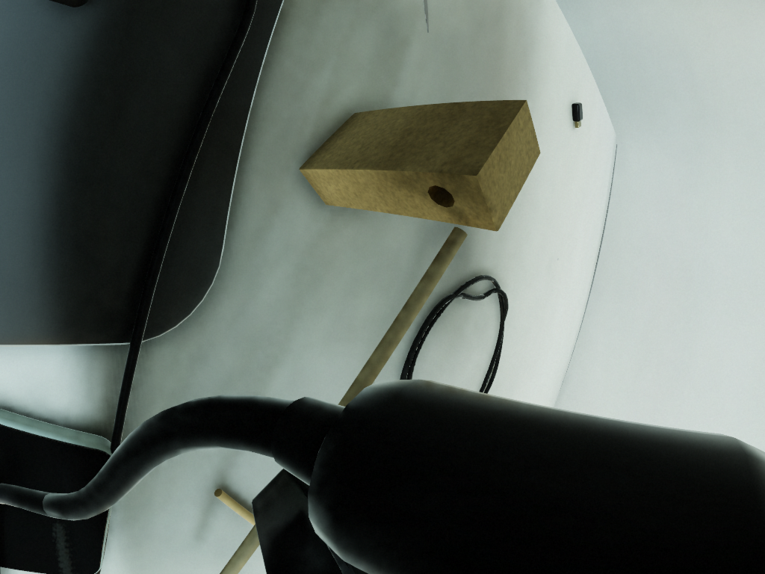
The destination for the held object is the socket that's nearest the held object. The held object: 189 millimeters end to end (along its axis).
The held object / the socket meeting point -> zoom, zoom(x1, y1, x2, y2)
zoom(380, 120, 560, 300)
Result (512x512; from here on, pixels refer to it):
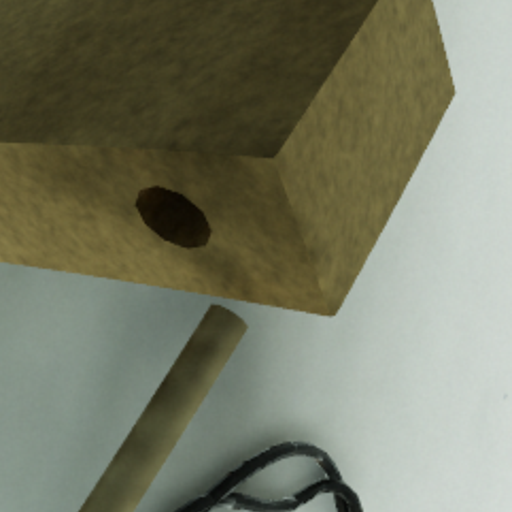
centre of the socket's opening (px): (172, 218)
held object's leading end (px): (229, 316)
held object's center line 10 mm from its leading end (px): (175, 402)
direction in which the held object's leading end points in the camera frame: [0.55, -0.84, 0.04]
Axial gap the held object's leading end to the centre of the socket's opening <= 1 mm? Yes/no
no
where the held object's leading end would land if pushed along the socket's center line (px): (245, 291)
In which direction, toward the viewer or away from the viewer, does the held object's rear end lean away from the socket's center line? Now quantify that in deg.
15° away
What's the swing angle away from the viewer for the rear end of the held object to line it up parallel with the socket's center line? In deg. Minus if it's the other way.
-15
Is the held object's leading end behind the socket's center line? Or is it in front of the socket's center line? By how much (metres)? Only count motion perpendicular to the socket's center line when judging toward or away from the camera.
0.003 m behind
